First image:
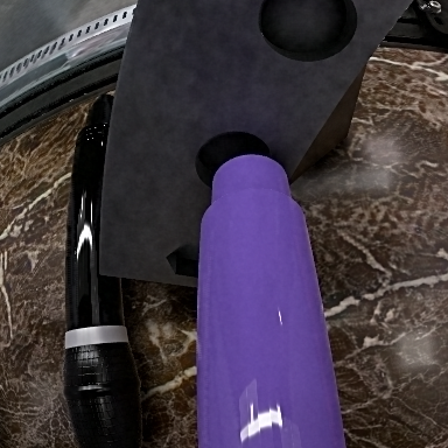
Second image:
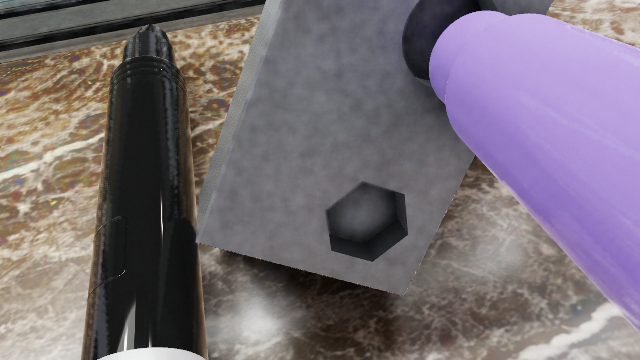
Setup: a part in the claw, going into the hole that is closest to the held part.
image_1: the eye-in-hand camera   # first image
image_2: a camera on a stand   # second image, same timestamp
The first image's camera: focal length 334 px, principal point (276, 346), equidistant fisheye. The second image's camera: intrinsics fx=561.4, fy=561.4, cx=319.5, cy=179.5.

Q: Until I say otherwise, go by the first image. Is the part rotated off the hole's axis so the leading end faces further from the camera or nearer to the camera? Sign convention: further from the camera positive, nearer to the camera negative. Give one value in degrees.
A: -4
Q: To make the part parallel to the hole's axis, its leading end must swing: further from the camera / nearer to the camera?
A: Further
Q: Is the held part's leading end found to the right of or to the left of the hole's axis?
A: Right
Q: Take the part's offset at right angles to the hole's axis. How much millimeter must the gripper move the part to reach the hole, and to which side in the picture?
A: 5 mm to the left
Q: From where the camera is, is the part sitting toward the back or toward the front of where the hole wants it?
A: back
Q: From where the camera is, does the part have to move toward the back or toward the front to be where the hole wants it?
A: front
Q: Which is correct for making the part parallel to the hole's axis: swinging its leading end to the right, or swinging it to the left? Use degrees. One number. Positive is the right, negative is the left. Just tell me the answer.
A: 0
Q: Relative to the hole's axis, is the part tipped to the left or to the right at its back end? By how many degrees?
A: 0°
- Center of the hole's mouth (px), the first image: (233, 164)
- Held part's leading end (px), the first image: (250, 182)
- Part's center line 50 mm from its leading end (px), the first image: (259, 311)
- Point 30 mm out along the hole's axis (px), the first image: (235, 222)
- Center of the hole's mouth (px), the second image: (452, 38)
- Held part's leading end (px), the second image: (476, 61)
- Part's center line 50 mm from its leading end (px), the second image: (592, 139)
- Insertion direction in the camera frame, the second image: [-0.16, -0.39, 0.91]
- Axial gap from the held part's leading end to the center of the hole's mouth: 4 mm
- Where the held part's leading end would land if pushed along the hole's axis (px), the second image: (469, 58)
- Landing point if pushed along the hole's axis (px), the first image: (249, 175)
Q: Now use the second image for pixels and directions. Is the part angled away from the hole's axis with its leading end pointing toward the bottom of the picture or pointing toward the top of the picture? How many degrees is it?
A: Up, 4°
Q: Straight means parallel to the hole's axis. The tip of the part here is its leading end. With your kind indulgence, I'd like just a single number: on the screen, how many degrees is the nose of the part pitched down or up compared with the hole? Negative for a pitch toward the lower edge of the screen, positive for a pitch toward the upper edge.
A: +4°
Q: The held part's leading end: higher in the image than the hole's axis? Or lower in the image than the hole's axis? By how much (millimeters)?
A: Lower, 3 mm
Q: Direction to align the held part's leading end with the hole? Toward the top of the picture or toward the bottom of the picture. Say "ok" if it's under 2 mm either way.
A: Up
